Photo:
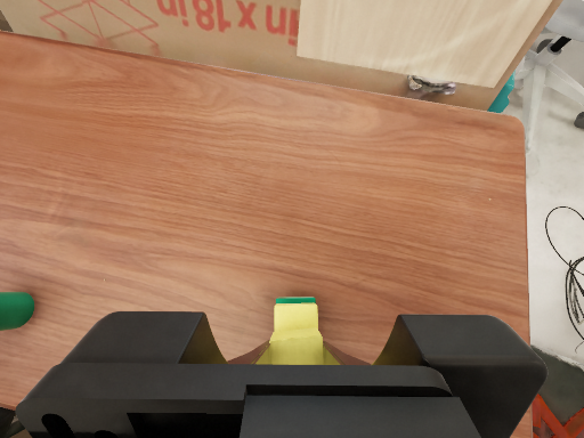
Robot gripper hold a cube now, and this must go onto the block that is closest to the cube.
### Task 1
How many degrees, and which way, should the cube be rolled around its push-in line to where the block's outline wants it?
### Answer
4° clockwise.

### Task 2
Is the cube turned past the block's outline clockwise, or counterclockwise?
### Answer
counterclockwise

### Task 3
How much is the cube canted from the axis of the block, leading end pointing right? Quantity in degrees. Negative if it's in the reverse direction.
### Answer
0

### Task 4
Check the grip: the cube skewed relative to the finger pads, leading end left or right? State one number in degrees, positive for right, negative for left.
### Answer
0

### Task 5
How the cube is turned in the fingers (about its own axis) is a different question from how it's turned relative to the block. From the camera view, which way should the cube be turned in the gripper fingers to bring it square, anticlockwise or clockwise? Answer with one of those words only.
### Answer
clockwise

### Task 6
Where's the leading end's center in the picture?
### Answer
(297, 355)

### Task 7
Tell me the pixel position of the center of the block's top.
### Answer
(297, 354)

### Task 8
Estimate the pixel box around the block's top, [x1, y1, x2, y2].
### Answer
[274, 304, 322, 410]

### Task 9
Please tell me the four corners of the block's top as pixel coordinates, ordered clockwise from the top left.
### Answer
(274, 304), (317, 304), (322, 409), (274, 410)

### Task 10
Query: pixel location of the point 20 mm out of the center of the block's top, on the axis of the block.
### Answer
(297, 363)

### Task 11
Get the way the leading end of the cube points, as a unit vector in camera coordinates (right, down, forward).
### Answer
[0.01, 0.24, 0.97]

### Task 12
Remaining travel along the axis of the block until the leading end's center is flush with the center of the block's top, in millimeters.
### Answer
Unclear when looking along the axis: about 0 to 9 mm. A look from the side would settle it.

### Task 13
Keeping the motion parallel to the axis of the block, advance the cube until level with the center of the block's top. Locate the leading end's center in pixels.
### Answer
(297, 354)

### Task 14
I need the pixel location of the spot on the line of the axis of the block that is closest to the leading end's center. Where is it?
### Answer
(297, 355)

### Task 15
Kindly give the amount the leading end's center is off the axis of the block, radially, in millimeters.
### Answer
0.1
